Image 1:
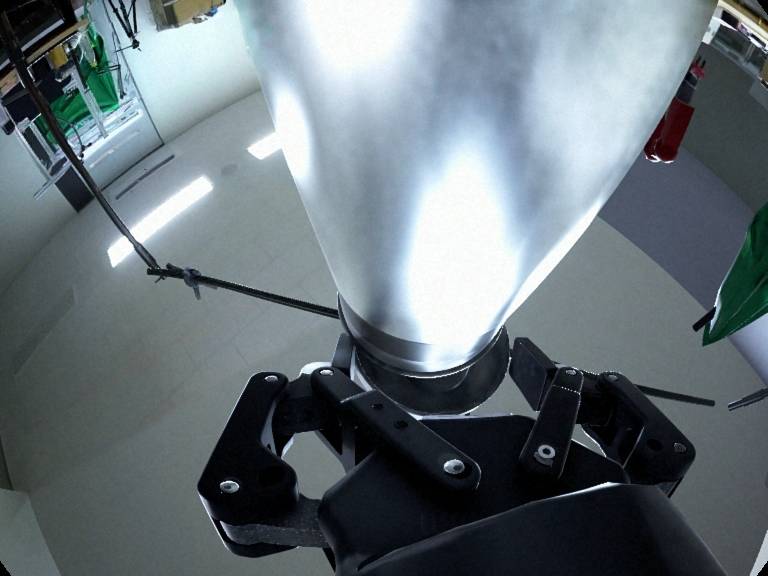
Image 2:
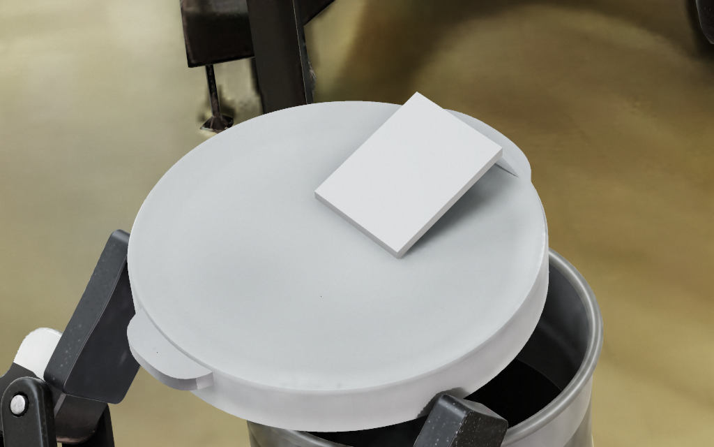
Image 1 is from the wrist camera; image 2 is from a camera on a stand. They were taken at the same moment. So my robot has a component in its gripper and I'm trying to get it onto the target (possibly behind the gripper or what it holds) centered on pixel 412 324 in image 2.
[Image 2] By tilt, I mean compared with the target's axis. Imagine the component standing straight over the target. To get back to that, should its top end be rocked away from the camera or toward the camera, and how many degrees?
Away from the camera, 7 degrees.

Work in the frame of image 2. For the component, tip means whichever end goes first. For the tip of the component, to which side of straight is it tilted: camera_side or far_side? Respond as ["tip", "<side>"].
["tip", "far_side"]

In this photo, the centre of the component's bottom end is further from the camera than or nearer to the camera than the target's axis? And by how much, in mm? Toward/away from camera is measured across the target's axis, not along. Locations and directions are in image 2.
nearer, 5 mm

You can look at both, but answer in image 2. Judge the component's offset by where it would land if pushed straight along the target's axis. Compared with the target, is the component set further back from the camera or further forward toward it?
Further forward

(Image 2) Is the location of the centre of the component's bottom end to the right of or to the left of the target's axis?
left

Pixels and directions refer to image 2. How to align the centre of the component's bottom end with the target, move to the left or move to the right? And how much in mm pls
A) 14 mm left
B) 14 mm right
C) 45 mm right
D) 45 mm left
B
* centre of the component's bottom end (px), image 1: (434, 335)
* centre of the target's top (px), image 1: (423, 294)
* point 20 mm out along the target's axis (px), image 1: (419, 312)
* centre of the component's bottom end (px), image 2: (340, 276)
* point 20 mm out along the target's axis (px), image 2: (406, 252)
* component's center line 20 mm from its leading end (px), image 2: (334, 206)
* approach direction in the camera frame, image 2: [0.08, 0.80, 0.59]
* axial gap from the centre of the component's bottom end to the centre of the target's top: 19 mm
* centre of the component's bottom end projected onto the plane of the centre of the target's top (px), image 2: (348, 346)
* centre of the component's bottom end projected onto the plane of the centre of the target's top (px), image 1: (439, 319)

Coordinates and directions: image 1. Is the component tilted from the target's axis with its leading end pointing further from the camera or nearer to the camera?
further
